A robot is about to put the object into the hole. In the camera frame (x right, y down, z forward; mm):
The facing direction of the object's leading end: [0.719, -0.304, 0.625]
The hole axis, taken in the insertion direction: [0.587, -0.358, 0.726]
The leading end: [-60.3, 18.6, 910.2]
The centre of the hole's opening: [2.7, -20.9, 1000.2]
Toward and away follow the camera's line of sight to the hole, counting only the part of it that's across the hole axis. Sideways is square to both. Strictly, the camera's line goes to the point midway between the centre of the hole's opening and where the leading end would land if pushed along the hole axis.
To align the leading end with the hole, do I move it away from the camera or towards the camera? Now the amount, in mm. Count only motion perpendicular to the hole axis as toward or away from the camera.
7.9 mm away
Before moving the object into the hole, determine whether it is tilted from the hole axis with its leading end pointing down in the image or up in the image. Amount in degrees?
6 degrees down
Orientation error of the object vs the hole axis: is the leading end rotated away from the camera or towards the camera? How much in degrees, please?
8 degrees towards
